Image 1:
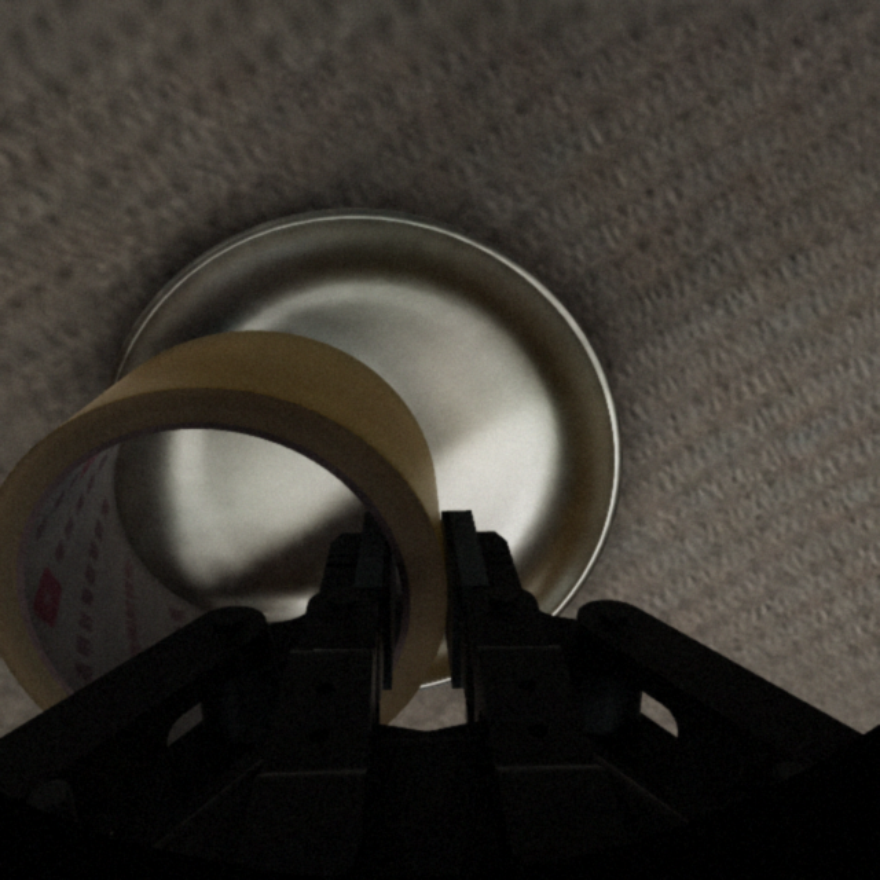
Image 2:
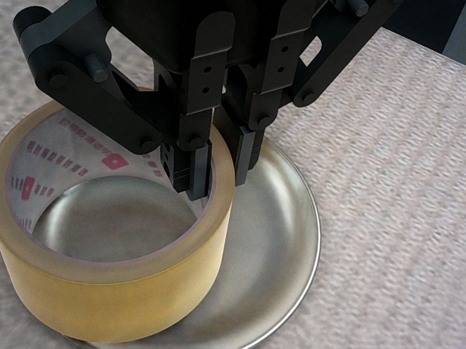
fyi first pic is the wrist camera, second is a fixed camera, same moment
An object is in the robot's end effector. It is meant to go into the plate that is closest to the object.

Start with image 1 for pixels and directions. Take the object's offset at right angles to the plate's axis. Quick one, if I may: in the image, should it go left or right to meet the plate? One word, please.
right

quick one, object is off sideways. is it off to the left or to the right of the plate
to the left

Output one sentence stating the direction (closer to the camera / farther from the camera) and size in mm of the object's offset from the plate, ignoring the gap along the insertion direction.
The object is 12.6 mm farther from the camera.
